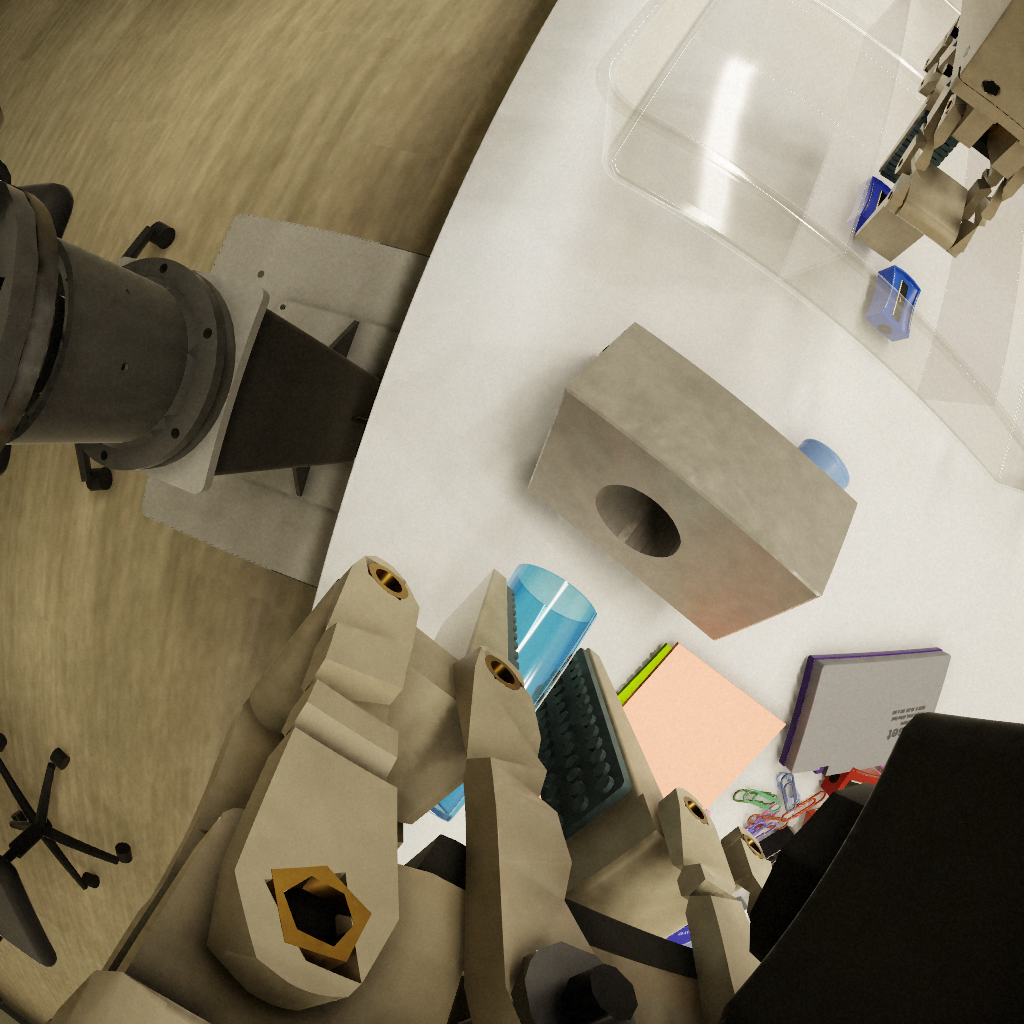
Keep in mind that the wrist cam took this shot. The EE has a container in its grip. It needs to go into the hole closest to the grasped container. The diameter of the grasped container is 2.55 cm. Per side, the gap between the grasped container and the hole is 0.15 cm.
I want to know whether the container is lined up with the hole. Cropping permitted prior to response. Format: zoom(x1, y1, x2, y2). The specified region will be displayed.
zoom(430, 410, 740, 720)
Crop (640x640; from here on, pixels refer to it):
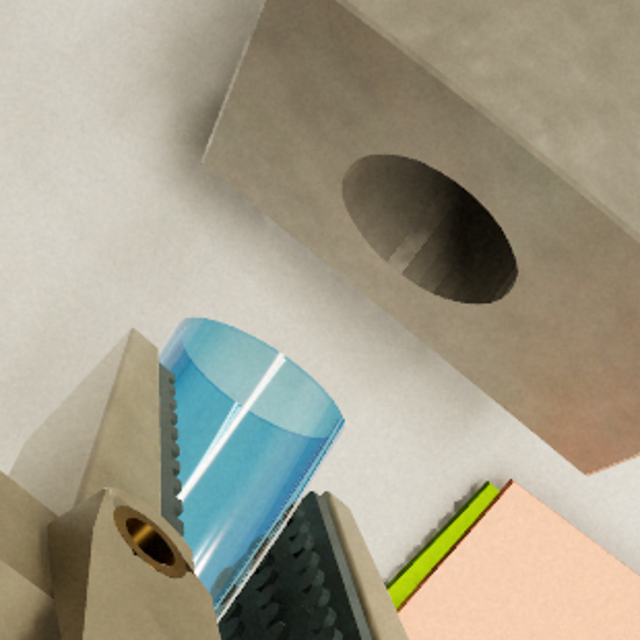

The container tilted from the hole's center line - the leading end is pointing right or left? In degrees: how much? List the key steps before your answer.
Leading end at [258, 382]
10 mm back along its center line: [215, 444]
If it were straight, that would be at [210, 440]
The difference has a component of 6.9 px right
At about 8.01 px/mm, that's 6.9 / 8.01 = 0.9 mm
Its rear end leans asin(0.9 / 10) = 5° that way, so its leading end points left
Answer: 5° left

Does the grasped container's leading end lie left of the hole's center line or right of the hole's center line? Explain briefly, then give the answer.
Leading end at [258, 382], hole at [427, 232]
Gap along the axis ≈ 32.4 mm
Pushed straight in, it lands at [395, 211]
Its miss has a component of 37.8 px left
Scale that way ≈ 7.12 px/mm
Offset = 37.8 / 7.12 = 5.3 mm
Answer: left

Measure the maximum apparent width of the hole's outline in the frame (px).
203

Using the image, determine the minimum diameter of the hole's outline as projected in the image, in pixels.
106

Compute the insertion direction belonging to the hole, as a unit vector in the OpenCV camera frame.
[0.63, -0.67, 0.40]

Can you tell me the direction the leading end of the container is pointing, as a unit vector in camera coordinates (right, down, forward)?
[0.56, -0.72, 0.41]
